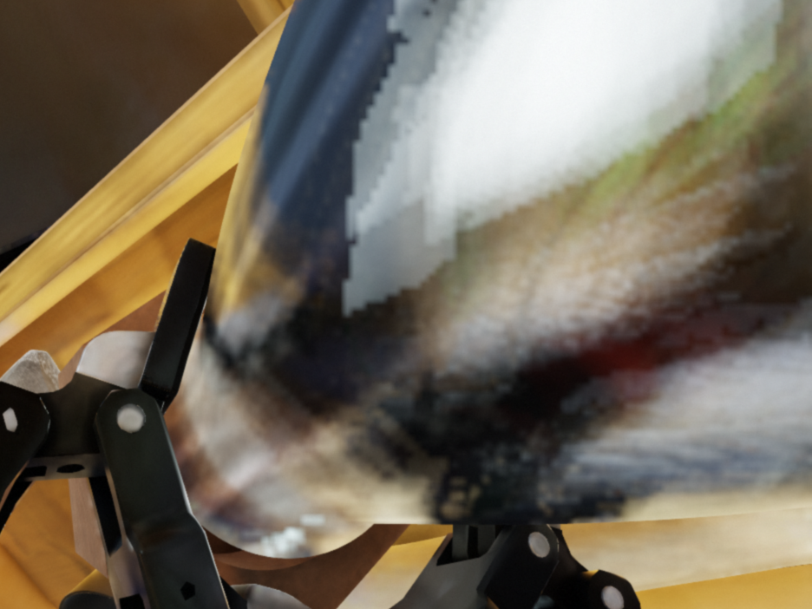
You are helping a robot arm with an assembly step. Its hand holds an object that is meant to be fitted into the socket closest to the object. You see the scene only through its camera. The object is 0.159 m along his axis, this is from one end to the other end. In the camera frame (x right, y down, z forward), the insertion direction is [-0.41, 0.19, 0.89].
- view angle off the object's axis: 25°
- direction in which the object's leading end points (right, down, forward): [-0.29, 0.37, 0.88]
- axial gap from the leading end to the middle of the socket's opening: 12 mm
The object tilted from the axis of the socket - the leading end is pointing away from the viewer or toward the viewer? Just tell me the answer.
away
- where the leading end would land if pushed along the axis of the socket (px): (269, 418)
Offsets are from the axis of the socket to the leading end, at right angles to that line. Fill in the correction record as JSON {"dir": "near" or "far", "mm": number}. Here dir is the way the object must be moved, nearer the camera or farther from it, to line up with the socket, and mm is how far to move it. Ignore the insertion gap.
{"dir": "far", "mm": 1}
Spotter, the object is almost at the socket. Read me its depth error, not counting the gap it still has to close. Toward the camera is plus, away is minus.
+1 mm
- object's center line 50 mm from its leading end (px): (368, 350)
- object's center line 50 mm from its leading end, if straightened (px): (397, 394)
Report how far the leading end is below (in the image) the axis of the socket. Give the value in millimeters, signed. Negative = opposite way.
-4
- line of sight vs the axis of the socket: 26°
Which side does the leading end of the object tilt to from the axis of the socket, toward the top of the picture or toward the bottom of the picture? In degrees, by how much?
down, 12°
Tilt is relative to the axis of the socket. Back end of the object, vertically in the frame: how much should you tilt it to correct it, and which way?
12°, down
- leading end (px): (287, 415)
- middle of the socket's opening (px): (274, 431)
